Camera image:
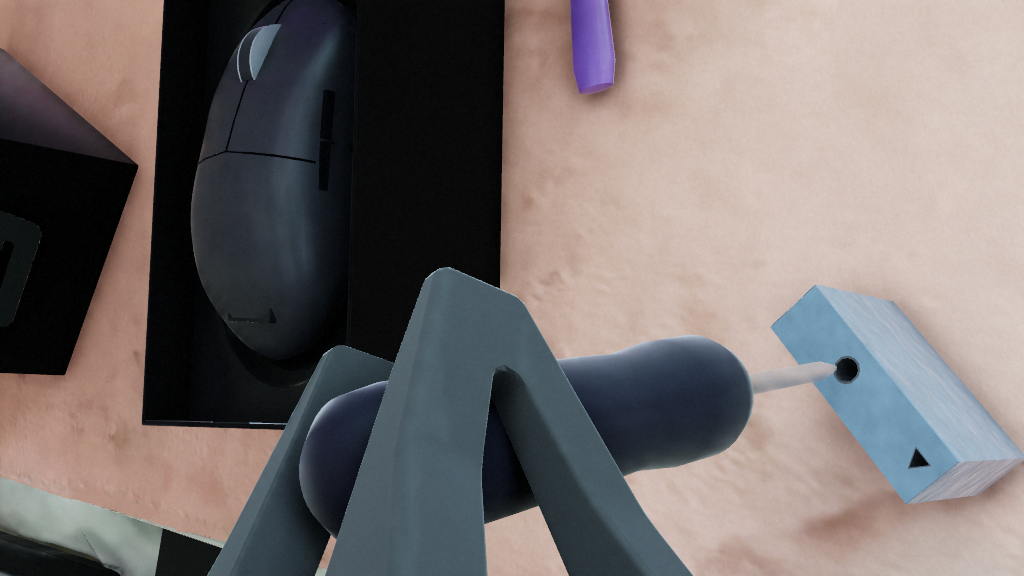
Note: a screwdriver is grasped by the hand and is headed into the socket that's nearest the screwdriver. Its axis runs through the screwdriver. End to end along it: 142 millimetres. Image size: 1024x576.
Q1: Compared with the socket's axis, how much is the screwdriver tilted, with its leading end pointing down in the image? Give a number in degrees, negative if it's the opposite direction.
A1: -7
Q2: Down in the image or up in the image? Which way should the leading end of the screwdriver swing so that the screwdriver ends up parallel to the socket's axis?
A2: Down
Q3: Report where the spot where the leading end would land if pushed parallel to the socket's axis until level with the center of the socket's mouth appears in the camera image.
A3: (863, 370)
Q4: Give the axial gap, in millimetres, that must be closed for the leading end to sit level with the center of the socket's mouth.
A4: 15 mm
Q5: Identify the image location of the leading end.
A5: (834, 368)
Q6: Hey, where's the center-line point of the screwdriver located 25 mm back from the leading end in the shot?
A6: (782, 379)
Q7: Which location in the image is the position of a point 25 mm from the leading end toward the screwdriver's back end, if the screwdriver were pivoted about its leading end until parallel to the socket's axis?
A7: (778, 362)
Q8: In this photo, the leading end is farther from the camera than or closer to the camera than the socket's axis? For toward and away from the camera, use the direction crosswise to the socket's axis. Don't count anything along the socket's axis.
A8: Closer
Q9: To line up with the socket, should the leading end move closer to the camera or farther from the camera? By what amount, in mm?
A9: 4 mm farther
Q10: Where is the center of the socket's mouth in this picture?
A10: (846, 369)
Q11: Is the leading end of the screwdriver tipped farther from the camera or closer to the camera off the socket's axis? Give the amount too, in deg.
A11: 2 degrees farther
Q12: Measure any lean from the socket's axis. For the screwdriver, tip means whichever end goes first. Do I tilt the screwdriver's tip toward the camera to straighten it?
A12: Yes.
